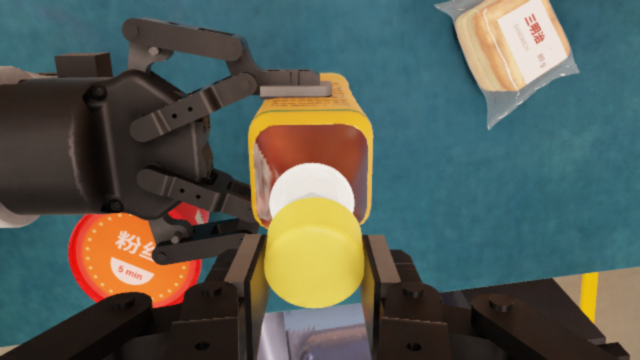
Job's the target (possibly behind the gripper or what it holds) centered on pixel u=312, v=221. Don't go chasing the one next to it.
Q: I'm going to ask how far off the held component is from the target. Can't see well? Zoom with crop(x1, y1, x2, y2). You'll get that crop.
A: crop(240, 140, 390, 290)
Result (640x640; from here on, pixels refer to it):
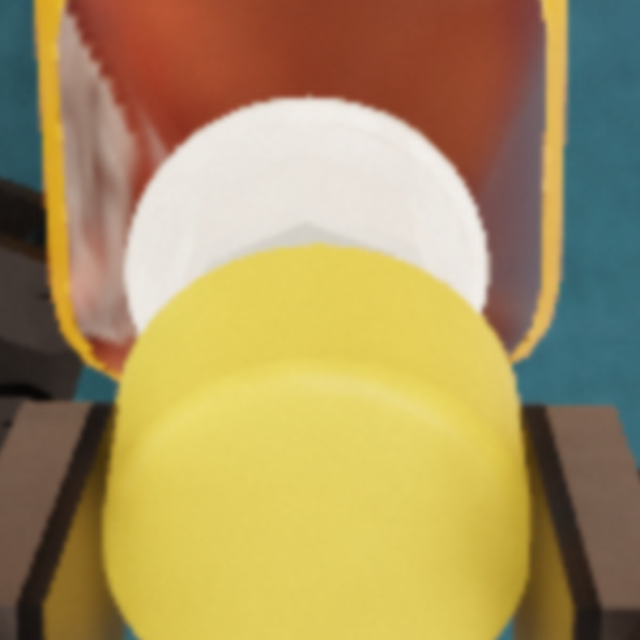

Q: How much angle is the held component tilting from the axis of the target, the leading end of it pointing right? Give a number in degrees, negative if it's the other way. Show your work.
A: Leading end at [317, 419]
10 mm back along its center line: [318, 495]
If it were straight, that would be at [318, 479]
The difference has a component of 0.9 px left
At about 13.75 px/mm, that's 0.9 / 13.75 = 0.1 mm
Its rear end leans asin(0.1 / 10) = 1° that way, so its leading end points right
Answer: 1

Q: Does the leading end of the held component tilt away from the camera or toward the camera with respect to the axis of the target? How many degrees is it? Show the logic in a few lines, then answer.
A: If it were straight, the held component would be seen about 26° from end-on
It's seen about 33° from end-on
Its rear end leans 33 - 26 = 7° away from the camera, so its leading end points toward the camera
Answer: Toward, 7 deg

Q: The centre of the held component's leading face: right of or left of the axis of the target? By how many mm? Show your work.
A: Leading end at [317, 419], target at [308, 349]
Gap along the axis ≈ 13.4 mm
Pushed straight on, it lands at [316, 349]
Its miss has a component of 8.1 px right
Scale that way ≈ 12.05 px/mm
Offset = 8.1 / 12.05 = 0.7 mm
Answer: Right, 0.7 mm
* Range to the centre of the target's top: 17.7 cm
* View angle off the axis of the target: 24 deg
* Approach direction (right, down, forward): [-0.02, -0.32, 0.95]
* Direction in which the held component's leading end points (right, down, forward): [-0.01, -0.44, 0.90]
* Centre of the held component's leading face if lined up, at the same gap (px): [308, 419]
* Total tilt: 8 deg
